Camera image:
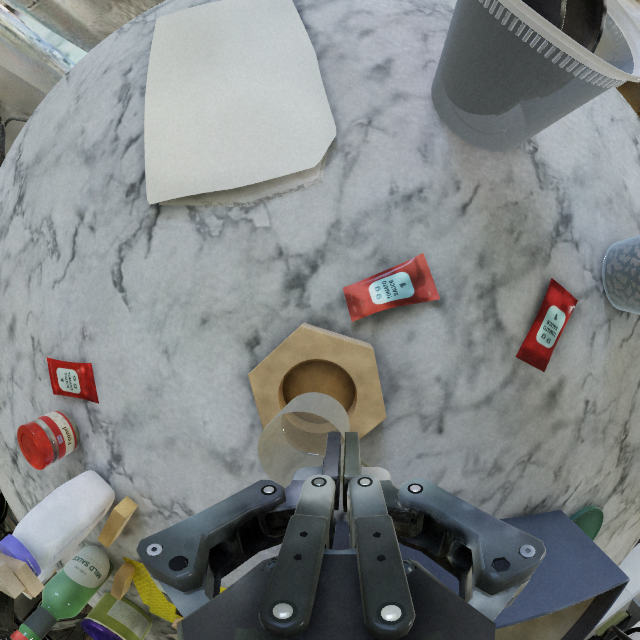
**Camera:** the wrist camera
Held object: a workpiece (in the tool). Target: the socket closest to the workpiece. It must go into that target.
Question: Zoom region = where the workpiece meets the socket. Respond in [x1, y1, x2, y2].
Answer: [250, 320, 430, 500]
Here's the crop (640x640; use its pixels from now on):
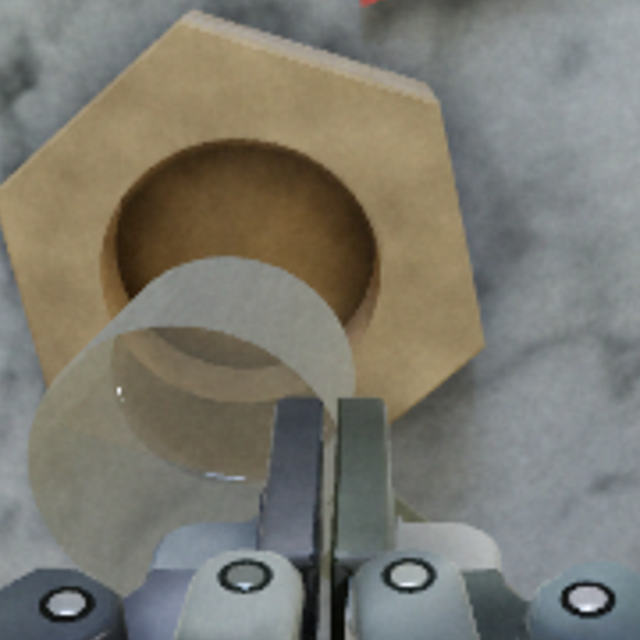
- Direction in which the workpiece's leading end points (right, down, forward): [0.13, 0.00, 0.99]

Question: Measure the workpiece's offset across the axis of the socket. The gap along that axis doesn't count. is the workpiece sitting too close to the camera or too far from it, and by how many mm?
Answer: too far from the camera, 17.3 mm

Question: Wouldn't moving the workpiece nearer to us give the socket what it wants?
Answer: Yes
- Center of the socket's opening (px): (239, 275)

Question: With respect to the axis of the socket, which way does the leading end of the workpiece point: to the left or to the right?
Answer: Right
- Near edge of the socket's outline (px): (263, 140)
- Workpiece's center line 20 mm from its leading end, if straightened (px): (224, 417)
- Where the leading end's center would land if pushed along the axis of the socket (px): (233, 364)

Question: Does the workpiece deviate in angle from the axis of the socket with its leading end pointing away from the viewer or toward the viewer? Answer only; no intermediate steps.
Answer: Away
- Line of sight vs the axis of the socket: 19°
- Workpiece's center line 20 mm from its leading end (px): (214, 409)
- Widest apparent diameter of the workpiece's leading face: 240 px
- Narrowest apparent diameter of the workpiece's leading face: 220 px
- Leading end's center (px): (232, 370)
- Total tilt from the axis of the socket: 6°
